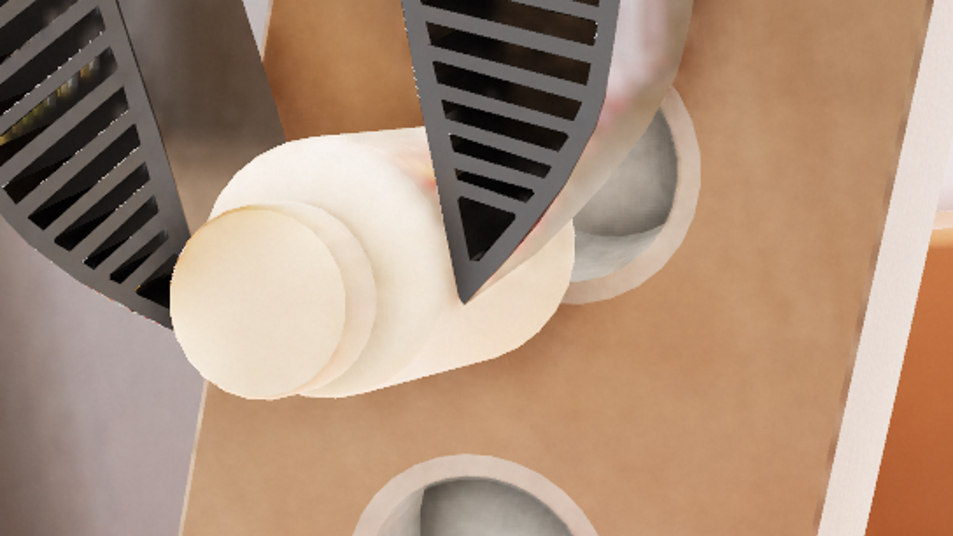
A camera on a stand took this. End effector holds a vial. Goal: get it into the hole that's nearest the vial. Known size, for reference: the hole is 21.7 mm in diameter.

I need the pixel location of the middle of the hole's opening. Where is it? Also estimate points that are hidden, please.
[560, 164]

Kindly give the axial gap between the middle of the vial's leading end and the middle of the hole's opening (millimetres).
14.8

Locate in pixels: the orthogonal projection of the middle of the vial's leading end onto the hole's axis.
[515, 205]

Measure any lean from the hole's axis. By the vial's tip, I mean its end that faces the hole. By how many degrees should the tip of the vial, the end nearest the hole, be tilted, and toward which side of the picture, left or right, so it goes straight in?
2° to the left

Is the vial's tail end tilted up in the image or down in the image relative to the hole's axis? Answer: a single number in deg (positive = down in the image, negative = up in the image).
-11

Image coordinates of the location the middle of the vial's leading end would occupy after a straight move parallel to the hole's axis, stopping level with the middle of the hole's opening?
[514, 200]

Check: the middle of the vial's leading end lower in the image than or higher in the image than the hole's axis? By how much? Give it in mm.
3.6 mm lower

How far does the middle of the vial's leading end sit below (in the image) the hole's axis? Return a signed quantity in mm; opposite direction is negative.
3.6

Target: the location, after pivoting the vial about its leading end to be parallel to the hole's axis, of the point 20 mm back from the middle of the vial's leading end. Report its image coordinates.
[398, 303]

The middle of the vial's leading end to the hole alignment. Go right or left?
Right

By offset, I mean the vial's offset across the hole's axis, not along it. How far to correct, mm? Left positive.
-4.4 mm
